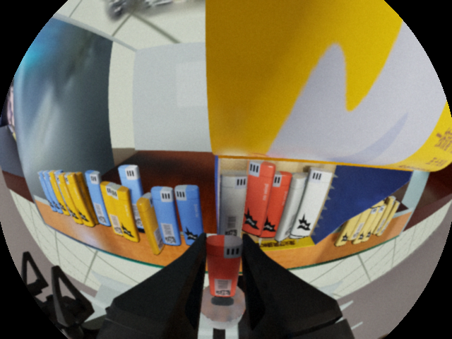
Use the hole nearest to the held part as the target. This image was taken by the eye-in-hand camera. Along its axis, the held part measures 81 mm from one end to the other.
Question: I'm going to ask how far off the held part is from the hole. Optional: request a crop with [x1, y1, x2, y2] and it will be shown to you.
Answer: [150, 220, 260, 330]
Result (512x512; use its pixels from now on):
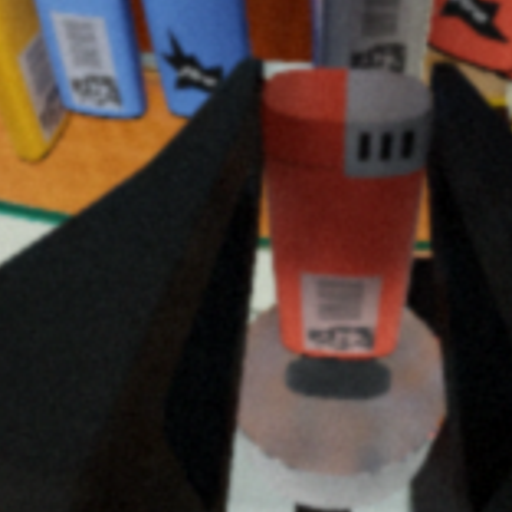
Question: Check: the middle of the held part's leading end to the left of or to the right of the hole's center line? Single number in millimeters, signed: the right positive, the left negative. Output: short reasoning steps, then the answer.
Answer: Leading end at [339, 338], hole at [338, 378]
Gap along the axis ≈ 28.8 mm
Pushed straight in, it lands at [337, 381]
Its miss has a component of 0.6 px to the left
Scale that way ≈ 4.15 px/mm
Offset = 0.6 / 4.15 = 0.1 mm
Final answer: -0.1
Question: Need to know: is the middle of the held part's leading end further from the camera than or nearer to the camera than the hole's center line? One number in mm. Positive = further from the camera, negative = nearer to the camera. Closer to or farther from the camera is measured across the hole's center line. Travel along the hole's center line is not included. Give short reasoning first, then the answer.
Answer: Leading end at [339, 338], hole at [338, 378]
Gap along the axis ≈ 28.8 mm
Pushed straight in, it lands at [337, 381]
Its miss has a component of 3.4 px nearer to the camera
Scale that way ≈ 3.48 px/mm
Offset = 3.4 / 3.48 = 1.0 mm
Final answer: -1.0
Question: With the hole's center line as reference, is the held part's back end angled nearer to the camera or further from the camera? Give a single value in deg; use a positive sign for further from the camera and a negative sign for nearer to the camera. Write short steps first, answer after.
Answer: If it were straight, the held part would be seen about 24° from end-on
It's seen about 25° from end-on
Its back end leans 25 - 24 = 1° further from the camera, so its leading end points nearer to the camera
Final answer: 1
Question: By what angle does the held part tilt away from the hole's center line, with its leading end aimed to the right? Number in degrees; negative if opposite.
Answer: 0
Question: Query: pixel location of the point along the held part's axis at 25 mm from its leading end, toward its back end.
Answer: [341, 286]
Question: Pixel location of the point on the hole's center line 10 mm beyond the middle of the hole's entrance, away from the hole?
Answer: [338, 364]
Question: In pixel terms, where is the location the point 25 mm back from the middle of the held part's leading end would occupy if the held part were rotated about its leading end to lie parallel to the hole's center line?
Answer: [341, 288]
